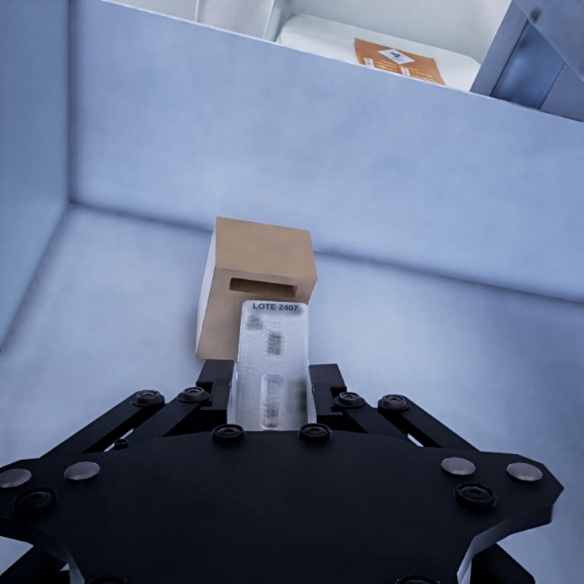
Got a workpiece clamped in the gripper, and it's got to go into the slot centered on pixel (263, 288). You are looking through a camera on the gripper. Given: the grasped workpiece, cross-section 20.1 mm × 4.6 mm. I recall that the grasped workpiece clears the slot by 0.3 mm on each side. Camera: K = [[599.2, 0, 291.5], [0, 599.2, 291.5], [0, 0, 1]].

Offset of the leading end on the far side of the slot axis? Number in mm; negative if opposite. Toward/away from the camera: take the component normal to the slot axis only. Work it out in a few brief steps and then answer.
Leading end at (275, 305), slot at (263, 288)
Gap along the axis ≈ 1.8 mm
Pushed straight in, it lands at (274, 301)
Its miss has a component of 13.9 px farther from the camera
Scale that way ≈ 2.35 px/mm
Offset = 13.9 / 2.35 = 5.9 mm
=> 5.9
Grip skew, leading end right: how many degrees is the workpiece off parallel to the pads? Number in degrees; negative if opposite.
1
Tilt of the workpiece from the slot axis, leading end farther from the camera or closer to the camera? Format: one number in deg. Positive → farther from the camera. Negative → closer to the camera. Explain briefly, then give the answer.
If it were straight, the workpiece would be seen about 45° from end-on
It's seen about 53° from end-on
Its tail end leans 53 - 45 = 8° farther from the camera, so its leading end points closer to the camera
=> -8
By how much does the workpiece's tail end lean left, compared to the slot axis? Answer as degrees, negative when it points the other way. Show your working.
Leading end at (275, 305)
30 mm back along its center line: (271, 391)
If it were straight, that would be at (281, 382)
The difference has a component of 10.7 px left
At about 3.64 px/mm, that's 10.7 / 3.64 = 2.9 mm
Its tail end leans asin(2.9 / 30) = 6° that way, so its leading end points right
=> 6
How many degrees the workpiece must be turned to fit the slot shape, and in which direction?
10° clockwise
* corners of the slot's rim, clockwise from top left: (231, 277), (298, 286), (294, 298), (228, 290)
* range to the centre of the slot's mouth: 18.2 cm
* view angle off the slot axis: 43°
